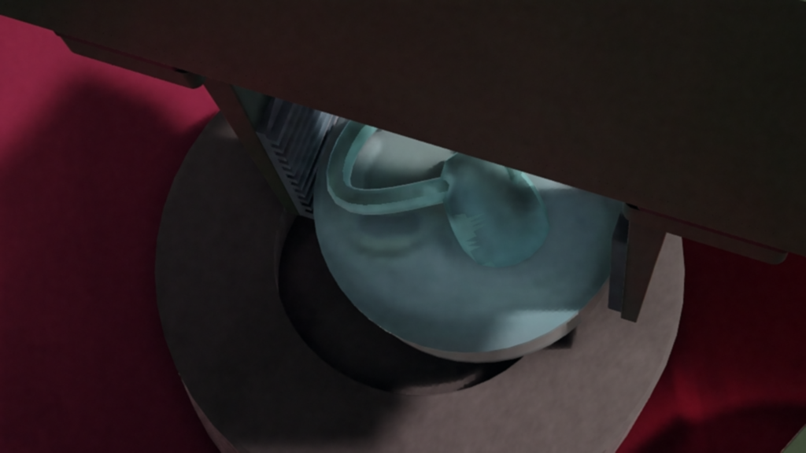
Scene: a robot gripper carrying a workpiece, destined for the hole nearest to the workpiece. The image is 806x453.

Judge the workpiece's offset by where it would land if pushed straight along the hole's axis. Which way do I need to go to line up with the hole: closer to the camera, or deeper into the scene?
Closer to the camera.
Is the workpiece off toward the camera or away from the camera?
away from the camera
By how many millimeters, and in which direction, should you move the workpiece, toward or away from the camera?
5.9 mm toward the camera
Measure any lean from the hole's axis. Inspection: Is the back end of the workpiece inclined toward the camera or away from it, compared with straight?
The back end is inclined 9° toward the camera.
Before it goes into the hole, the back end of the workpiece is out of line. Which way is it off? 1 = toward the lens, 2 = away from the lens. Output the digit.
1
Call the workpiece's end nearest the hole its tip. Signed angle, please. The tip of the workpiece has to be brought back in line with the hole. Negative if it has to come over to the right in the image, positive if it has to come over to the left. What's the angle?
8°
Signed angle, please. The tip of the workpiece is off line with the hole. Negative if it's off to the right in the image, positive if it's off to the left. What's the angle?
-8°
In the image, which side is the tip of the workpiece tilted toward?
Right
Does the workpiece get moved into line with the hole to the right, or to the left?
left
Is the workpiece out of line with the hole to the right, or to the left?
right
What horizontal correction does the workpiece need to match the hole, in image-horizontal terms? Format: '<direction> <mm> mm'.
left 12.8 mm
